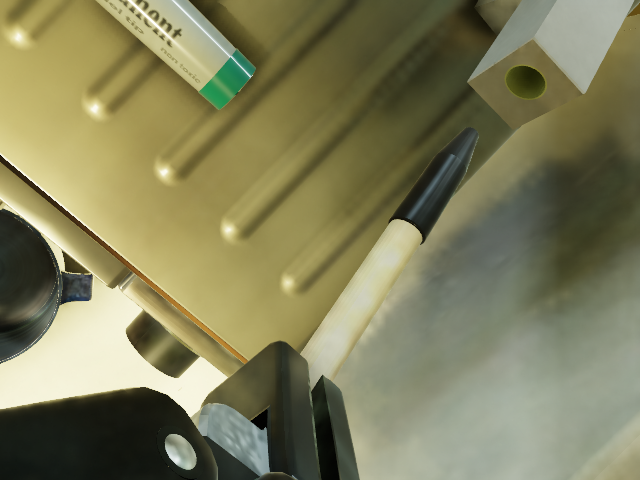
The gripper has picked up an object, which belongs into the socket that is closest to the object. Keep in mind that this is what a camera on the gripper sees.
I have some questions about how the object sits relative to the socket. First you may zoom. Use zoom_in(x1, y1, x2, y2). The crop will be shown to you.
zoom_in(370, 10, 600, 240)
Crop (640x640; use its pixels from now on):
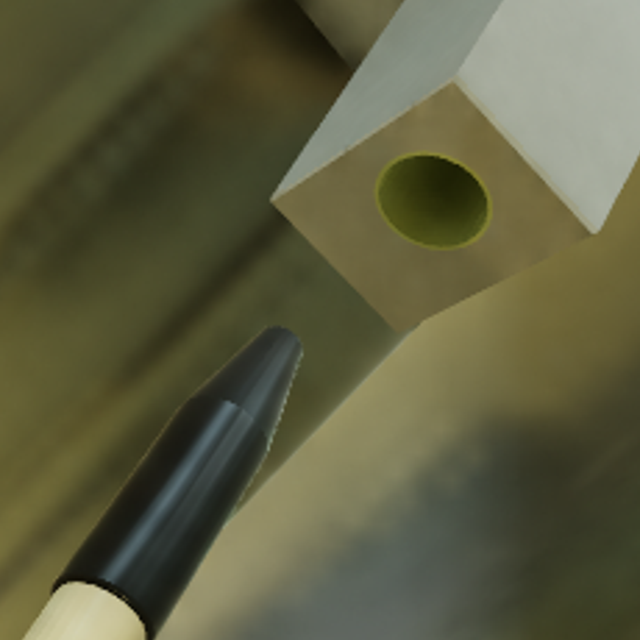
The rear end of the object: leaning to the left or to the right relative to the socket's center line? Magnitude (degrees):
left, 0.8°
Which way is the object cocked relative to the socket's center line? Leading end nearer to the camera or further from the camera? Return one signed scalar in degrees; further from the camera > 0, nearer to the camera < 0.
+1.0
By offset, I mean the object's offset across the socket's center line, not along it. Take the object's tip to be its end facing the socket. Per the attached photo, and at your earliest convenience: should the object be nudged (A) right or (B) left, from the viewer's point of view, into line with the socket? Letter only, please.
A
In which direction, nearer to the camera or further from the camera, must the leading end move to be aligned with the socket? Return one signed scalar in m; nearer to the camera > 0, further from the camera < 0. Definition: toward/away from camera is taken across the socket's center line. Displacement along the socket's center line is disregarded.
+0.0069
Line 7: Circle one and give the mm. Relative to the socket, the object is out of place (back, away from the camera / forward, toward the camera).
Back, away from the camera, 6.9 mm
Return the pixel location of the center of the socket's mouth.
[432, 201]
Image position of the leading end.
[282, 342]
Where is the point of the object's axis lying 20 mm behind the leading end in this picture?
[178, 498]
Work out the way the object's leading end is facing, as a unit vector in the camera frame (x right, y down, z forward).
[0.54, -0.72, 0.44]
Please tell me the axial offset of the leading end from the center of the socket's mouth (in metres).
0.0159 m
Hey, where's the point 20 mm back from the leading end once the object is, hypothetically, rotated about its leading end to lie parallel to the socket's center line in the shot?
[180, 502]
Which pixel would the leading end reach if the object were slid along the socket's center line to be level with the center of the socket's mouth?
[354, 227]
